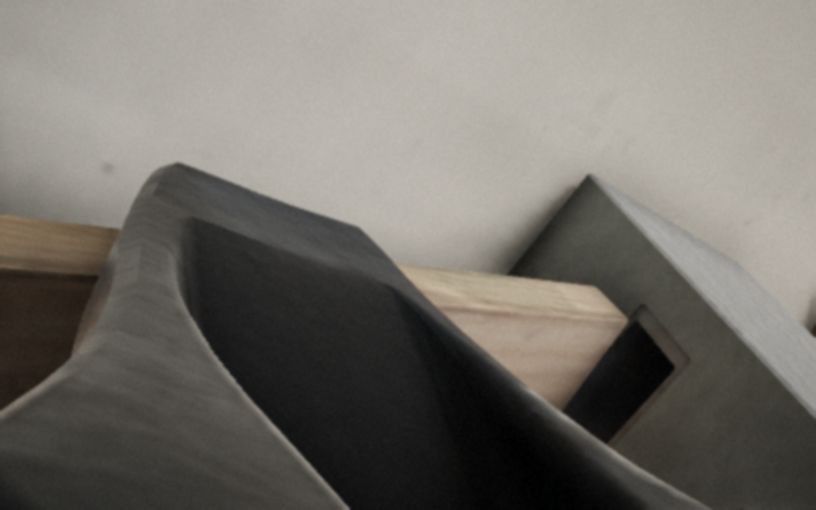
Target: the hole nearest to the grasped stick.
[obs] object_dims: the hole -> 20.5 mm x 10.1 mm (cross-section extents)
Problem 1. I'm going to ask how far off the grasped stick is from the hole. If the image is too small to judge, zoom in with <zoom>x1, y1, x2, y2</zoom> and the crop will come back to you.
<zoom>356, 50, 816, 510</zoom>
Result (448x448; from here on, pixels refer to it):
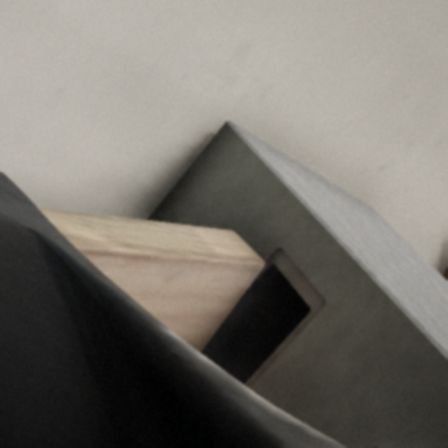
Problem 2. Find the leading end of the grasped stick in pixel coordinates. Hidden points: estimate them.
(215, 295)
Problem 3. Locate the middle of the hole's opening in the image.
(241, 341)
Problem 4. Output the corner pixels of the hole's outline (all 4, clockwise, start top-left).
(273, 262), (311, 309), (210, 421), (179, 369)
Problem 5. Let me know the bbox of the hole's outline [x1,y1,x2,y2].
[179, 262, 311, 421]
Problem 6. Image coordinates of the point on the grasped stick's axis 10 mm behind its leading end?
(169, 293)
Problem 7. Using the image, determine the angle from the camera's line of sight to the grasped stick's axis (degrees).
36
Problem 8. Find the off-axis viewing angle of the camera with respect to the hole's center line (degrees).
43
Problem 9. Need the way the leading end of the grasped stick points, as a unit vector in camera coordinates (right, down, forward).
[0.72, 0.09, 0.69]
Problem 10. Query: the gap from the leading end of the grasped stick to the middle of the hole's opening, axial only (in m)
0.0020
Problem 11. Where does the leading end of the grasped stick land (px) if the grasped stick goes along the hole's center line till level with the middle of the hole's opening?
(224, 299)
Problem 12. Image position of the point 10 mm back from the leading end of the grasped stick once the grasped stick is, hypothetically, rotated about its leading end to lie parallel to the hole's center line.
(164, 273)
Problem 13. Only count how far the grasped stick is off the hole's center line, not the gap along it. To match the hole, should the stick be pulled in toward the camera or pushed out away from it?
Pulled in
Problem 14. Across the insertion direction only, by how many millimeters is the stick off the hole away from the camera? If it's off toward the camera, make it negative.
+6.0 mm
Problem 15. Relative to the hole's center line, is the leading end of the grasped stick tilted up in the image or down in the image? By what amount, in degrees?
13° up
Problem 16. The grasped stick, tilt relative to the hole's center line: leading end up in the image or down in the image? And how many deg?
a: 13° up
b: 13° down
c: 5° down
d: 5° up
a
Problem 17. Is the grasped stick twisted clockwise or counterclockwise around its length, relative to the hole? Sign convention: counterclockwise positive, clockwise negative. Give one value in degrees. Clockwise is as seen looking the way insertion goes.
1
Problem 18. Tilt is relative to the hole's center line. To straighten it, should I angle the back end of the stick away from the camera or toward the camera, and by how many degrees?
Away from the camera, 12 degrees
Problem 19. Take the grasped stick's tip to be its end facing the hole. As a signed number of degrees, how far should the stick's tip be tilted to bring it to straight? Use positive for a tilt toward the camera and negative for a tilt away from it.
+12°
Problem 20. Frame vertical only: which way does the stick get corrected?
Toward the bottom
